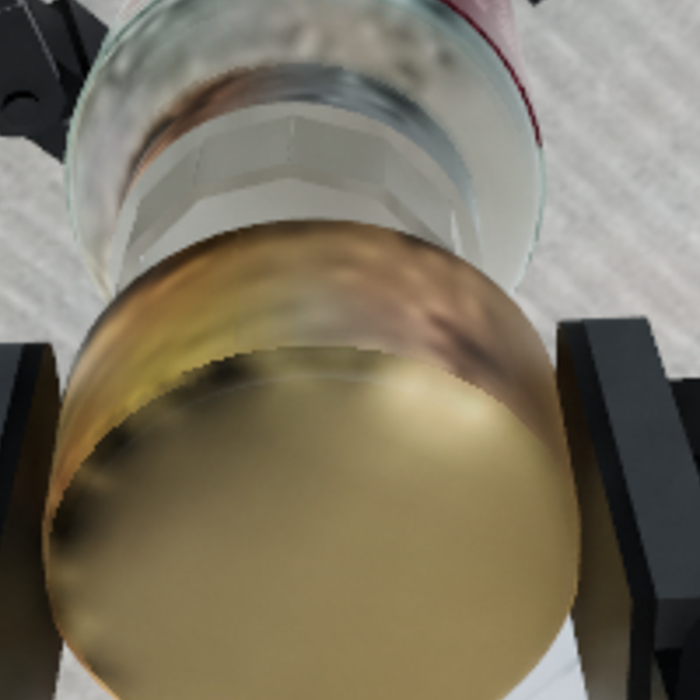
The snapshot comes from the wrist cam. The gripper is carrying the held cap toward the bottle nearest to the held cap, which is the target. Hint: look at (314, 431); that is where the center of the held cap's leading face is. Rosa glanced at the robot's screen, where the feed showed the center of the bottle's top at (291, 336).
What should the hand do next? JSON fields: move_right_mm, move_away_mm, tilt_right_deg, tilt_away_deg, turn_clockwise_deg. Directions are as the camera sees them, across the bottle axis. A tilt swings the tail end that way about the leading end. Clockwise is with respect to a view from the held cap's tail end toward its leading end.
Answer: {"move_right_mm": -2.6, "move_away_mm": 3.9, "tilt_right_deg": -2, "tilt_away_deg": -8, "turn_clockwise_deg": 0}
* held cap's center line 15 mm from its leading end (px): (315, 548)
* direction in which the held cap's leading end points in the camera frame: [-0.08, -0.53, 0.84]
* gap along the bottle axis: 26.0 mm
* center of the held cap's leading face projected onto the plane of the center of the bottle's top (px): (321, 300)
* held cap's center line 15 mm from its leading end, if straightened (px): (309, 526)
